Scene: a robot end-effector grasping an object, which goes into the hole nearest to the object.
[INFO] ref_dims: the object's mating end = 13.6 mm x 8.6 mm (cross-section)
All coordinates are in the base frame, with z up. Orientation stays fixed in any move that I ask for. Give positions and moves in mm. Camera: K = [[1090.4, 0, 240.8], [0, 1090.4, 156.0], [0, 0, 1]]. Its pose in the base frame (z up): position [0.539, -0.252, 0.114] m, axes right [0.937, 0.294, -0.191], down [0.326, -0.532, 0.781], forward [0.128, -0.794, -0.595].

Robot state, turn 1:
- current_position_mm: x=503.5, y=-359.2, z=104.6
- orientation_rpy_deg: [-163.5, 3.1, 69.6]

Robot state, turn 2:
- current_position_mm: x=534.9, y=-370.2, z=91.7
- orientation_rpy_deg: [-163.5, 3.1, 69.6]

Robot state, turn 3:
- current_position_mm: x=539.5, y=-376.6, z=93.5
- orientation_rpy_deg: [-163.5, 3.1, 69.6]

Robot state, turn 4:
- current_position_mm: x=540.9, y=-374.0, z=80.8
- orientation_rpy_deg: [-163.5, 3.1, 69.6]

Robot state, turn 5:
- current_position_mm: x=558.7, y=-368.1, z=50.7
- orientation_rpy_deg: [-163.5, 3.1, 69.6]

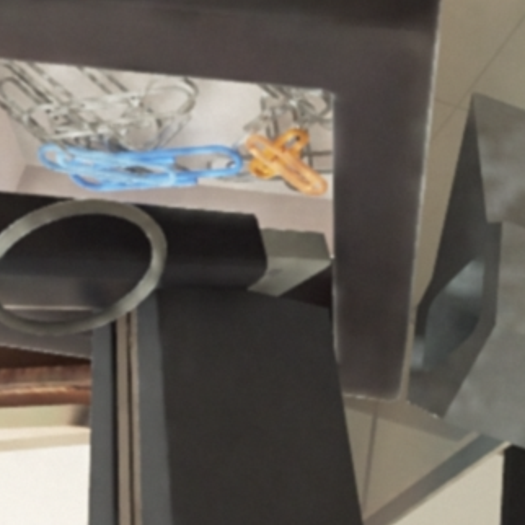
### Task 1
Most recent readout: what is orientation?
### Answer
[-163.5, 3.1, 69.6]
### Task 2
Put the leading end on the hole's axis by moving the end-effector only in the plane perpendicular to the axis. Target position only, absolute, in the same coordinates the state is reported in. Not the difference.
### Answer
x=558.7, y=-370.2, z=49.0
